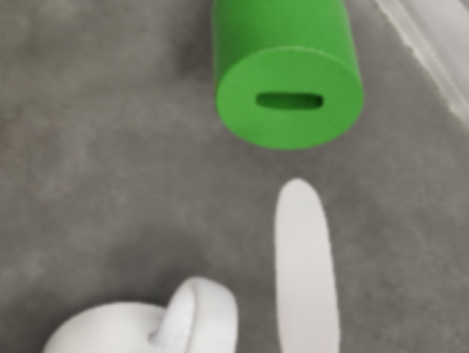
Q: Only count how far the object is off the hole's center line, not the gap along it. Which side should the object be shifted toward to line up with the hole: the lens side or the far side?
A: the lens side
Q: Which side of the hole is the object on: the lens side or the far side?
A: the far side
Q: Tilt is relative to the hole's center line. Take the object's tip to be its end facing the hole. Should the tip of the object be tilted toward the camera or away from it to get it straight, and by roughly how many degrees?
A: Toward the camera, 9°
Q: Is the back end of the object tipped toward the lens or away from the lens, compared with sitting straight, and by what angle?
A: Toward the lens, 9°
